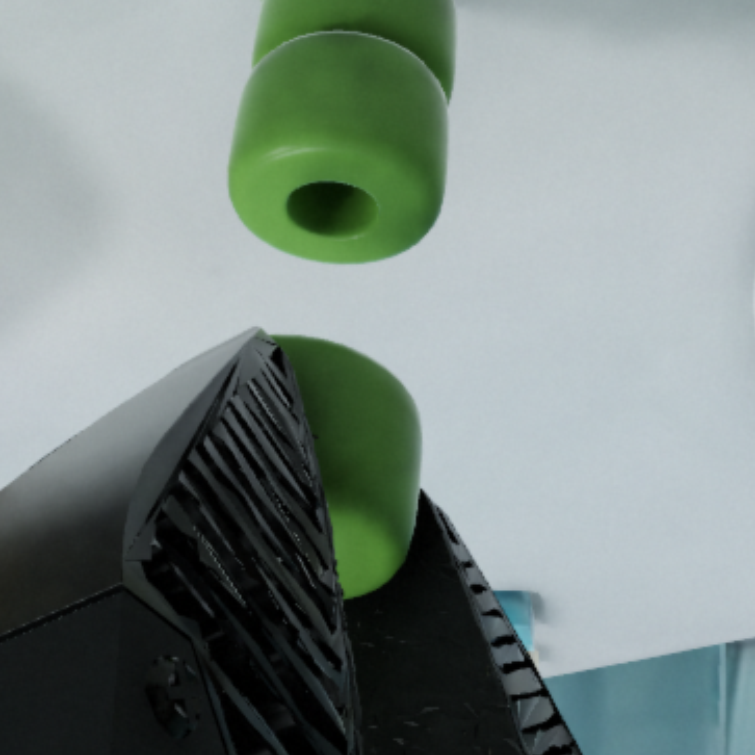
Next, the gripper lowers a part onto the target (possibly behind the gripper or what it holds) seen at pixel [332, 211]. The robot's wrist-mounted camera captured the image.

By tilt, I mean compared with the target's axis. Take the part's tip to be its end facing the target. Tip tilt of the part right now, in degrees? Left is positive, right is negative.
-3°

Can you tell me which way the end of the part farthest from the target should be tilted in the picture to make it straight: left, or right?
Right

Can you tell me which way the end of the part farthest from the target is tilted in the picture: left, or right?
Left

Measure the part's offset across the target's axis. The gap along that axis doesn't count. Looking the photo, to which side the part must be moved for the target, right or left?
Right

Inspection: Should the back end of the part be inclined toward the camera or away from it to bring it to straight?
The back end should be inclined 8° away from the camera.

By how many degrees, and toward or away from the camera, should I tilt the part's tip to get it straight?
8 degrees, toward the camera.

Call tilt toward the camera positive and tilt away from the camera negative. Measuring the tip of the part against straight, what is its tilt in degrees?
-8°
